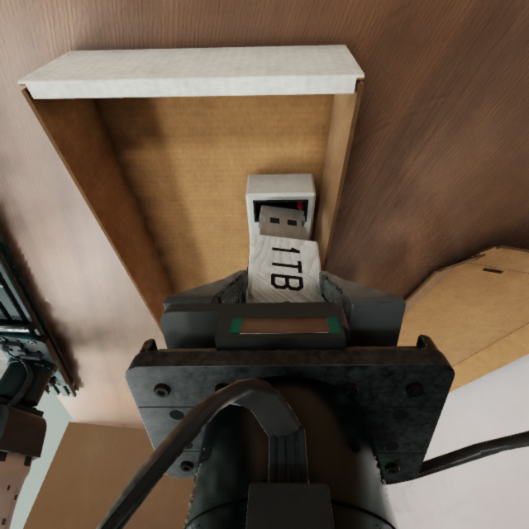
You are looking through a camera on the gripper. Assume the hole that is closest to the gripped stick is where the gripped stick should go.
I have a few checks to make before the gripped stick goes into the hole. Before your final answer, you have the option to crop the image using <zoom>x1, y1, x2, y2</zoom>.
<zoom>220, 190, 360, 330</zoom>
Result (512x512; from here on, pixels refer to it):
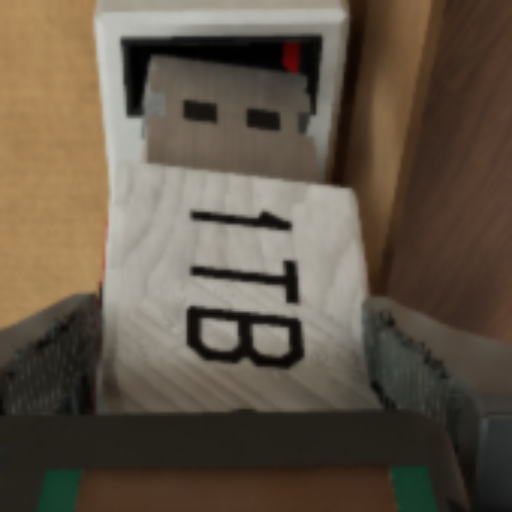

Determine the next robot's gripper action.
Roll the gripped stick 10° counterclockwise, as seen from its rear end. Then guide it straight in.

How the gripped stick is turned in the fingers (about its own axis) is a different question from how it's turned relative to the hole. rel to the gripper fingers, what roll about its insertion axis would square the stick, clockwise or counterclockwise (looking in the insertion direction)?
counterclockwise

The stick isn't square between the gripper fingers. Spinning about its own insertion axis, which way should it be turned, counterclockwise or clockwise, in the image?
counterclockwise

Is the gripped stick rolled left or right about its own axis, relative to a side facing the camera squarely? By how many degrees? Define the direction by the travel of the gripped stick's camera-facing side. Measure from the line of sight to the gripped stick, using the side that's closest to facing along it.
12° right
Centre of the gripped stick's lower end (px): [224, 83]
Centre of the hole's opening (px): [221, 77]
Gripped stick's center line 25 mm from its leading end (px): [226, 162]
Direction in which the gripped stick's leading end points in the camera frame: [0.02, -0.75, 0.66]
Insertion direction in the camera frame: [0.02, -0.75, 0.66]
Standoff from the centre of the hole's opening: 2.2 mm
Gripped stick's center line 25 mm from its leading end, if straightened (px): [226, 162]
